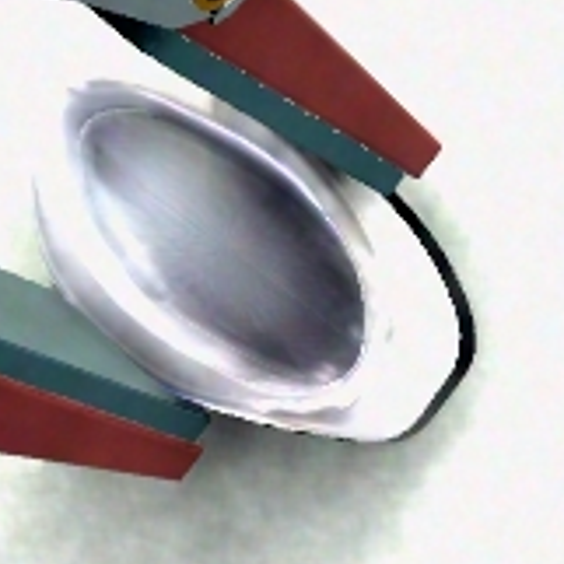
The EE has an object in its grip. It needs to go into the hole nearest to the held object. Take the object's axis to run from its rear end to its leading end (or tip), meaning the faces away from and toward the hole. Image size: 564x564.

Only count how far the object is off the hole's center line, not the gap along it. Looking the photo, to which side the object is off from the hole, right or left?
Right
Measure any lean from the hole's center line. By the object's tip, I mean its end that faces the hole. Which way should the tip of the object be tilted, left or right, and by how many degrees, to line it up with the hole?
Left, 5 degrees
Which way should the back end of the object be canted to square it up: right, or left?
It should be canted right.
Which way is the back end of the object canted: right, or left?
It's canted left.
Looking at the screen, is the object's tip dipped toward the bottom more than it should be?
No
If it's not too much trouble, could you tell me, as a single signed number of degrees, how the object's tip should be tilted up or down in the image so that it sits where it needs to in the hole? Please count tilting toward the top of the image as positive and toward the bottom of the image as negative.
-2°
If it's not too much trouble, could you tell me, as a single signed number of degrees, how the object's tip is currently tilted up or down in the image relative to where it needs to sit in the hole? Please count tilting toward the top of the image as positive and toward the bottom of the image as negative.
+2°
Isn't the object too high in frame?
No
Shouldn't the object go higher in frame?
Yes
